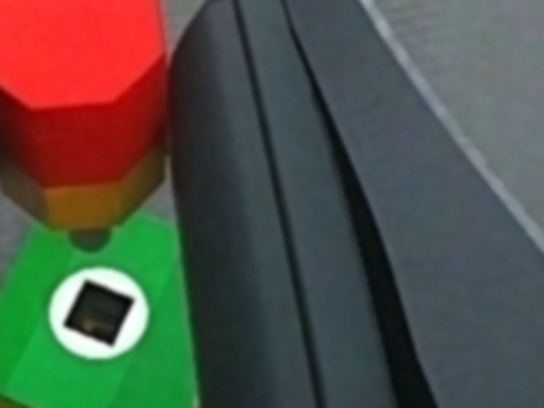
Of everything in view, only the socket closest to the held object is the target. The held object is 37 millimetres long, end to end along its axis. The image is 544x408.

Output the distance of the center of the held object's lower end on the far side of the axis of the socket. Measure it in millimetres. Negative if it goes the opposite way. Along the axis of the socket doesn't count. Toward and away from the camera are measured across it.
-0.8
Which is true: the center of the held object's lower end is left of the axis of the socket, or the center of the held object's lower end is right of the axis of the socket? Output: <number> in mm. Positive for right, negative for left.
-0.3
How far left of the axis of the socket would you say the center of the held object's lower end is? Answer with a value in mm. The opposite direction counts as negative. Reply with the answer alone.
+0.3
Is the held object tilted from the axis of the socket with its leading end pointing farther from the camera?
No
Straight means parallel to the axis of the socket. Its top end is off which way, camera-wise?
Away from the camera.
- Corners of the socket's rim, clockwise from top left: (86, 282), (131, 300), (111, 343), (65, 324)
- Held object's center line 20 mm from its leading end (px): (79, 141)
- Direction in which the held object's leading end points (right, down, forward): [0.08, 0.63, 0.77]
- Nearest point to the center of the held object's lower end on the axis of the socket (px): (93, 234)
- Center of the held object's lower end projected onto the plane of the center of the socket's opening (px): (96, 317)
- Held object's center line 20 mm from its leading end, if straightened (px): (84, 152)
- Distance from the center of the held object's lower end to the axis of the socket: 0.8 mm
